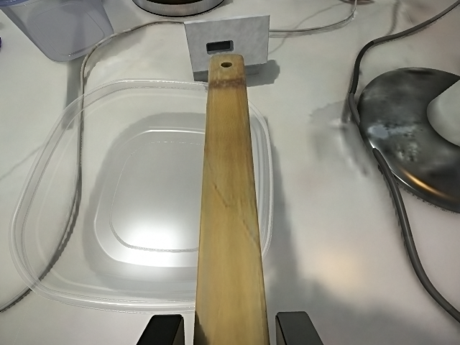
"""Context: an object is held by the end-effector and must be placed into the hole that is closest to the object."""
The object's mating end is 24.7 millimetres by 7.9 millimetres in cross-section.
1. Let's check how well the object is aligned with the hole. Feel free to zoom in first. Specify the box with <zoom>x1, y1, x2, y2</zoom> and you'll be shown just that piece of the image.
<zoom>190, 10, 300, 120</zoom>
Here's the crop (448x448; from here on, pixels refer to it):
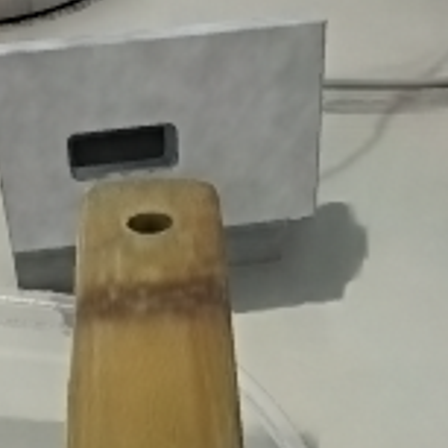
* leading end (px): [149, 196]
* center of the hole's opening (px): [123, 152]
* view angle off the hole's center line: 12.1°
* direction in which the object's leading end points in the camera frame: [-0.02, -0.80, 0.60]
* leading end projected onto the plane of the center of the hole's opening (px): [108, 143]
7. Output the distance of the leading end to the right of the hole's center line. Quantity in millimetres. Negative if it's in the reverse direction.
-3.7
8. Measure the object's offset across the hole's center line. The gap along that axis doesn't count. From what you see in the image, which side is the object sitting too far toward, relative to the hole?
The left
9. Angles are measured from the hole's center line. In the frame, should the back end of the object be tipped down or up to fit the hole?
up
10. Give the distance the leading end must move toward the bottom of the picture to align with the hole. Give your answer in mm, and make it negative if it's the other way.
2.1
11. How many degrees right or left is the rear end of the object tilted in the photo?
9.4° left.
